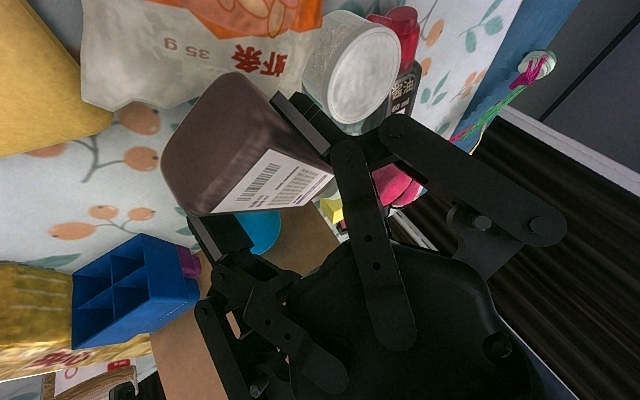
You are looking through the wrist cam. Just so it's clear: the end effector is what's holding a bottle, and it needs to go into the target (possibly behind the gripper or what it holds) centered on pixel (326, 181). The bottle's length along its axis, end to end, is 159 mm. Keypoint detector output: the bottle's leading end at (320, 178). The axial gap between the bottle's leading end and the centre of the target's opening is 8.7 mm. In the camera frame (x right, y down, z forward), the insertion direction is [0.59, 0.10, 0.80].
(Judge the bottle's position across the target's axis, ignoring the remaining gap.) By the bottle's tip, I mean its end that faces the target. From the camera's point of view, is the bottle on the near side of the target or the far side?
The far side.

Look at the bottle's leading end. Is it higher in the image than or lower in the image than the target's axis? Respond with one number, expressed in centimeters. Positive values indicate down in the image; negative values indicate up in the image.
-0.09

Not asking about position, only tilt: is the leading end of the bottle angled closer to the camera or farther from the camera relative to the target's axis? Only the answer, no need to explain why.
farther

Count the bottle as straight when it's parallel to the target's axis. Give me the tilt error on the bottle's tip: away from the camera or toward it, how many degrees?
Away from the camera, 19°
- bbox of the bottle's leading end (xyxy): [307, 164, 334, 193]
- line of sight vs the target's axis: 36 degrees
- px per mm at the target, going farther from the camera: 0.7
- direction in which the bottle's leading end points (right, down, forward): [0.31, 0.01, 0.95]
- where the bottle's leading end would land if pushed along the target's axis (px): (324, 180)
